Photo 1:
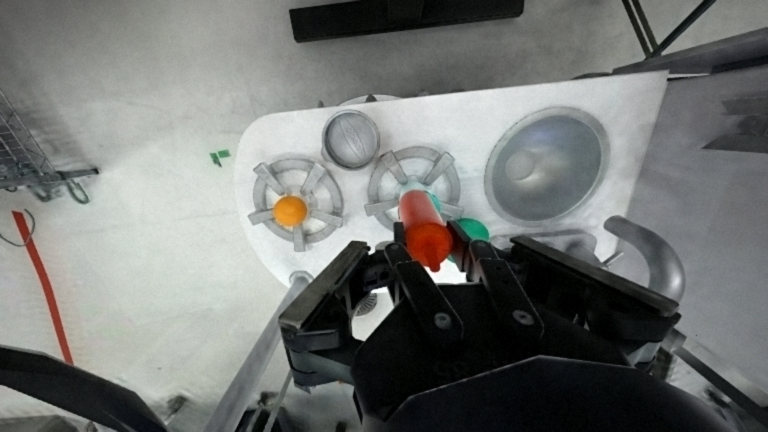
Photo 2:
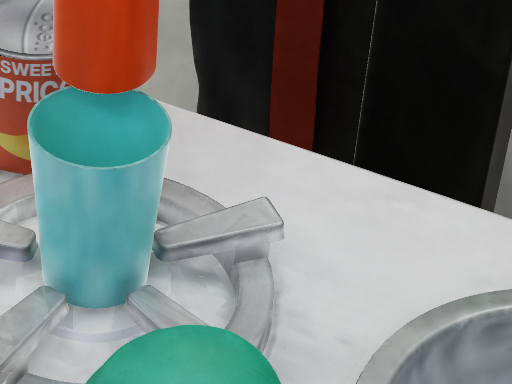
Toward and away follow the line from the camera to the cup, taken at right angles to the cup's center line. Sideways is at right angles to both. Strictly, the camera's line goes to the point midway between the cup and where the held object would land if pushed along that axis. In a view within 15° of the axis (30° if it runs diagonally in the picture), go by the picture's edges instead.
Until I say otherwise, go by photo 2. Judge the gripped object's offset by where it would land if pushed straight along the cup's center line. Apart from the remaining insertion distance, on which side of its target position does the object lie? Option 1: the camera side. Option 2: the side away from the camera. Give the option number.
2
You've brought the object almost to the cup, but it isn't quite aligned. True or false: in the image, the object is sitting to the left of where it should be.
False
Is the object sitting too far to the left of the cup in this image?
No
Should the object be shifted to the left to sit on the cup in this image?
Yes
